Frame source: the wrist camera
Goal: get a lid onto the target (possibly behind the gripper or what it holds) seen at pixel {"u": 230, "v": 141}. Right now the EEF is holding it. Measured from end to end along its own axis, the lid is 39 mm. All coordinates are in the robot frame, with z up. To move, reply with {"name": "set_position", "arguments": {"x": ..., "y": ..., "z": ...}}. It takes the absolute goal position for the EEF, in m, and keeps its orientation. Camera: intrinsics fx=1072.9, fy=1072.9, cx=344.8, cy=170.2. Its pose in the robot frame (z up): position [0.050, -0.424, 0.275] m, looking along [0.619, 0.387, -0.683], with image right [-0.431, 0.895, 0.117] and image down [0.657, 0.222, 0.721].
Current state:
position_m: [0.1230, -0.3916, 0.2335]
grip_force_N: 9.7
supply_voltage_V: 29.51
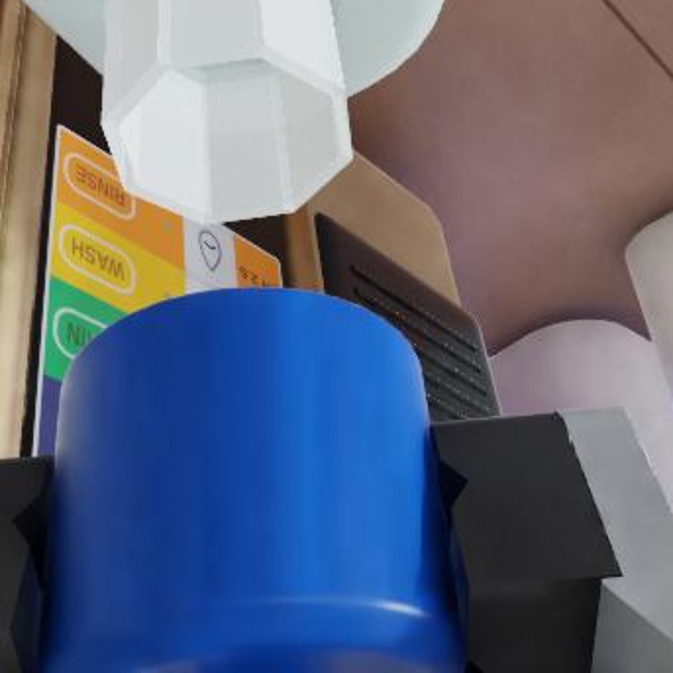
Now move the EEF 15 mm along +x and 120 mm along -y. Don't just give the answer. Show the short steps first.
Now at [0.1230, -0.3916, 0.2335]
Move by [0.0150, -0.1200, 0.0000]
x: 0.1230 + 0.0150 = 0.1380
y: -0.3916 - 0.1200 = -0.5116
z: 0.2335 + 0.0000 = 0.2335
Answer: {"name": "set_position", "arguments": {"x": 0.1380, "y": -0.5116, "z": 0.2335}}
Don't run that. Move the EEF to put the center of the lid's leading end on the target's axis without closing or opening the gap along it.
{"name": "set_position", "arguments": {"x": 0.1179, "y": -0.3937, "z": 0.2335}}
